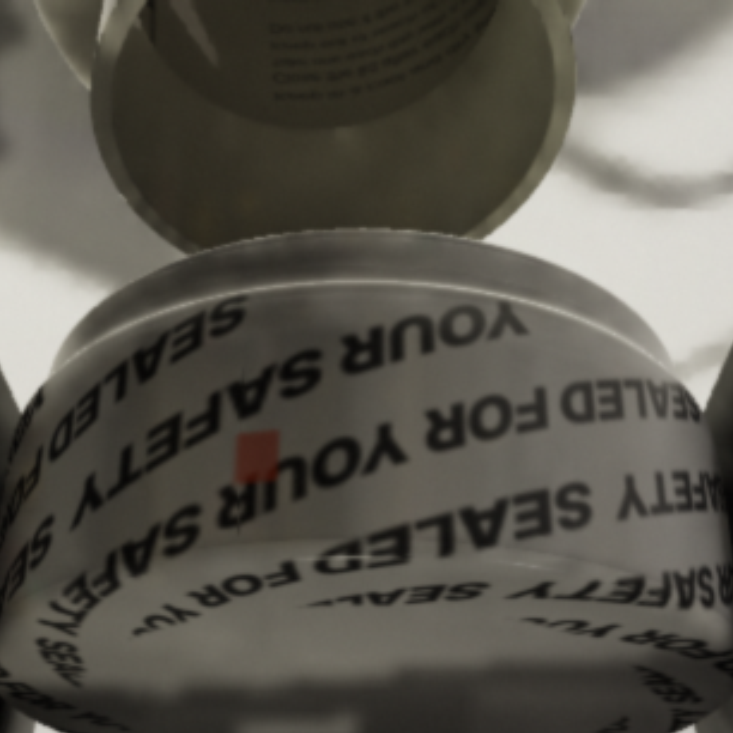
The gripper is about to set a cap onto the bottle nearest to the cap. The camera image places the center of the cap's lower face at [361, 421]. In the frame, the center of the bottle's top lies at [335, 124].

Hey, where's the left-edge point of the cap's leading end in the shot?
[60, 429]

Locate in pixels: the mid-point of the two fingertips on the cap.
[362, 409]

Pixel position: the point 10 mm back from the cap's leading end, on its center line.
[360, 575]

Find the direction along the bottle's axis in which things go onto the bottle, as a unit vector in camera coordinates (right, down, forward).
[-0.08, -0.82, 0.56]

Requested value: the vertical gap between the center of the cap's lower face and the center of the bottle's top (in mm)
21.7

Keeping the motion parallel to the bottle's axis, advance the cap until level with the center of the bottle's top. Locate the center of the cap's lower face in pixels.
[333, 176]

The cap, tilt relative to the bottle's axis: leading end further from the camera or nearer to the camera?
Nearer

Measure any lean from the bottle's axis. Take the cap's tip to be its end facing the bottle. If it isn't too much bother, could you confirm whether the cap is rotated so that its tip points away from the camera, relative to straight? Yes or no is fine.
No

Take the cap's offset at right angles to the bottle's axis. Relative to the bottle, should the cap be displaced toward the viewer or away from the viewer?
Toward the viewer

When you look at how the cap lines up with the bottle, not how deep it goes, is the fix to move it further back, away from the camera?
No

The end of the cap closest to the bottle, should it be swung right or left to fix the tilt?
It should be swung left.

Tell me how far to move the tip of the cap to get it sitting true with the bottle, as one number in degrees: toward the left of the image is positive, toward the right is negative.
6°

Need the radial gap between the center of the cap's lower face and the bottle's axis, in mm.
4.6
